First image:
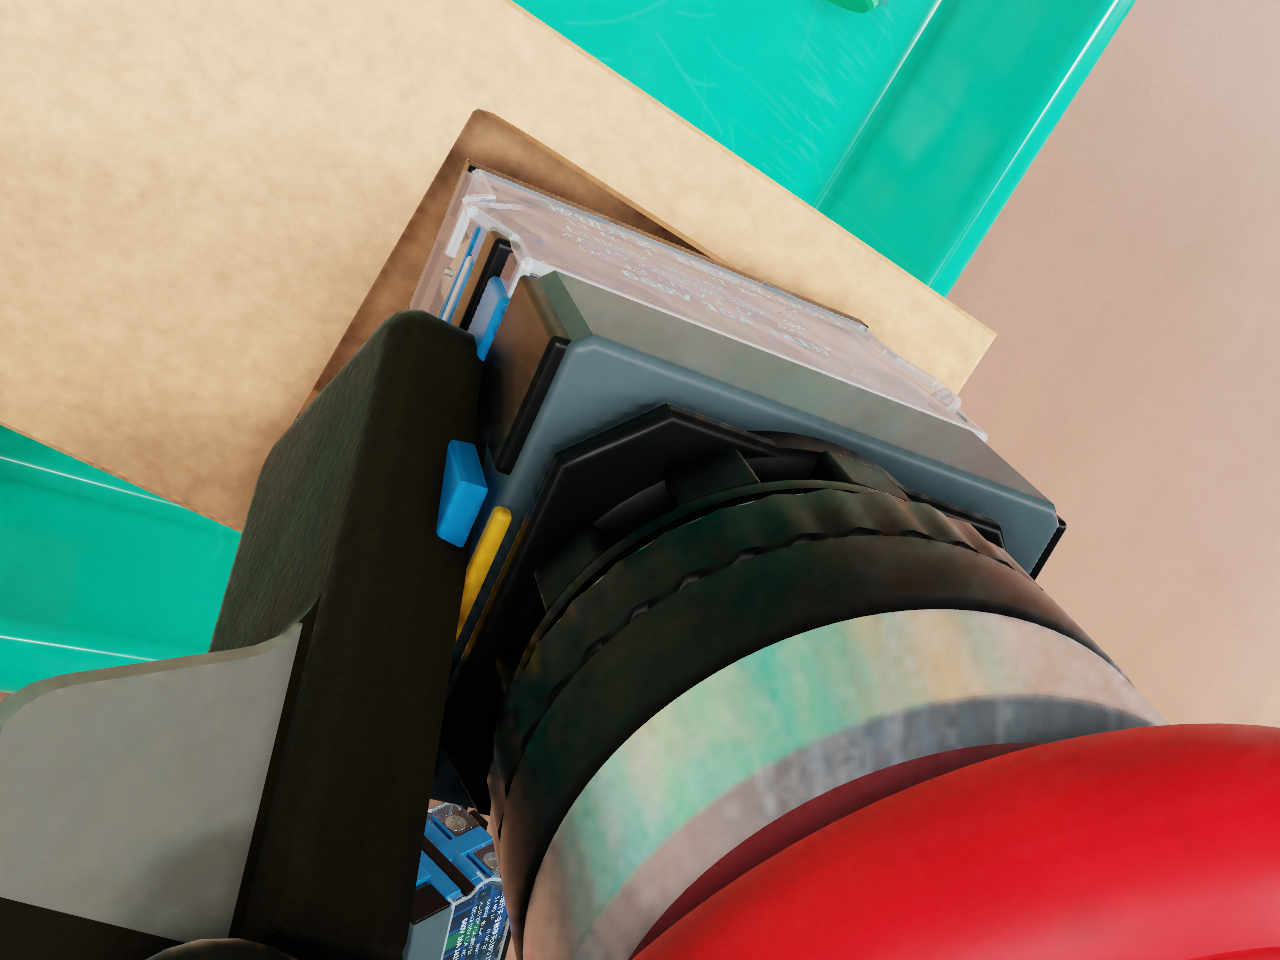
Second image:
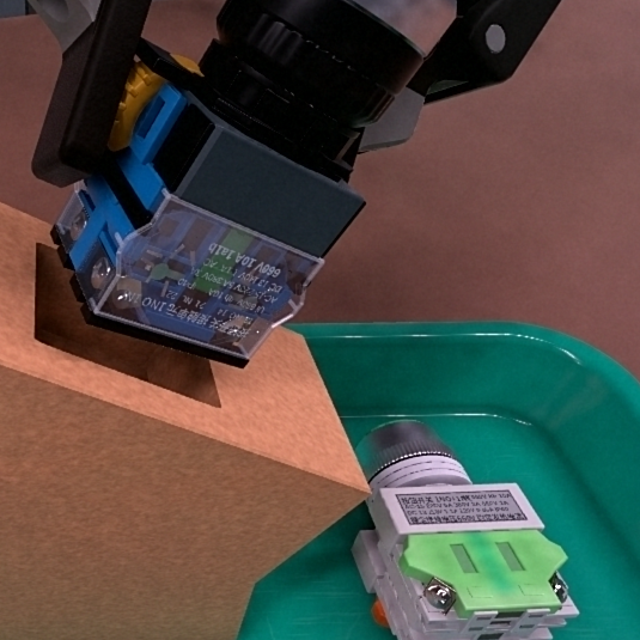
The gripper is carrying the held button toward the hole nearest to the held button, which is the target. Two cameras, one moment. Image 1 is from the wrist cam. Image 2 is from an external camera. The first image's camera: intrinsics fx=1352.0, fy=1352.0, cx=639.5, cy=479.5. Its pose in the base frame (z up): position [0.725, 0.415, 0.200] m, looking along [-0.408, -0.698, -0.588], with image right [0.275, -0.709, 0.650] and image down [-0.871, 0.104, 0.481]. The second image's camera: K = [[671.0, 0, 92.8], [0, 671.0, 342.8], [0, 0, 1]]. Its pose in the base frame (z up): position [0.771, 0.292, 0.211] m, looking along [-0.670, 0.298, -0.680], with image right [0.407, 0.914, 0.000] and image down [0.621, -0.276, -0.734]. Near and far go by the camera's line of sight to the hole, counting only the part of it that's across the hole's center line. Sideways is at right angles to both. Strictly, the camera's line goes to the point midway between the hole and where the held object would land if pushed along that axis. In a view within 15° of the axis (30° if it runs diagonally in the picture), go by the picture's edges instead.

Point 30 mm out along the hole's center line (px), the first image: (698, 513)
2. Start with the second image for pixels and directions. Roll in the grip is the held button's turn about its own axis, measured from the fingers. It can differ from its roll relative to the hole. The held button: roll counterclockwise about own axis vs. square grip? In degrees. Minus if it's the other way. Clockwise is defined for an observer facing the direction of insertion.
8
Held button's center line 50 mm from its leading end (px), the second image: (310, 48)
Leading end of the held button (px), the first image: (599, 405)
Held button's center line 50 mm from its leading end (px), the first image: (807, 801)
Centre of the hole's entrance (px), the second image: (126, 322)
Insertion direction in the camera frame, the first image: [-0.28, -0.33, 0.90]
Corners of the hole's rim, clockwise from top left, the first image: (478, 102), (852, 342), (671, 625), (285, 436)
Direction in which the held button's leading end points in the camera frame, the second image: [-0.47, 0.74, 0.47]
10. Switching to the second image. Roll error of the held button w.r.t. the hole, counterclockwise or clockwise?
Counterclockwise
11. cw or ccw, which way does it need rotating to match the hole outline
cw
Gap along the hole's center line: 6.2 mm
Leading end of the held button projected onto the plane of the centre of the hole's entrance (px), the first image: (580, 385)
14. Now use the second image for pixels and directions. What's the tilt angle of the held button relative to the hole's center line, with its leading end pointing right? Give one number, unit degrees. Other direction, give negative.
3
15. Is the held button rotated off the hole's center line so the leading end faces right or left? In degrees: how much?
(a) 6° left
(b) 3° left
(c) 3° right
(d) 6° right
c
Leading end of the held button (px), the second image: (144, 300)
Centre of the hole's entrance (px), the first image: (583, 387)
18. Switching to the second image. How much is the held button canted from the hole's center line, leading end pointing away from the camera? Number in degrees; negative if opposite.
-6
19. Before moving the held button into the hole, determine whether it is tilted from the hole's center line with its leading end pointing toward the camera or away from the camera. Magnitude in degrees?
Toward, 6°
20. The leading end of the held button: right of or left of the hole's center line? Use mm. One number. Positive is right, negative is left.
0.3
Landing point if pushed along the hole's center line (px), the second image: (127, 323)
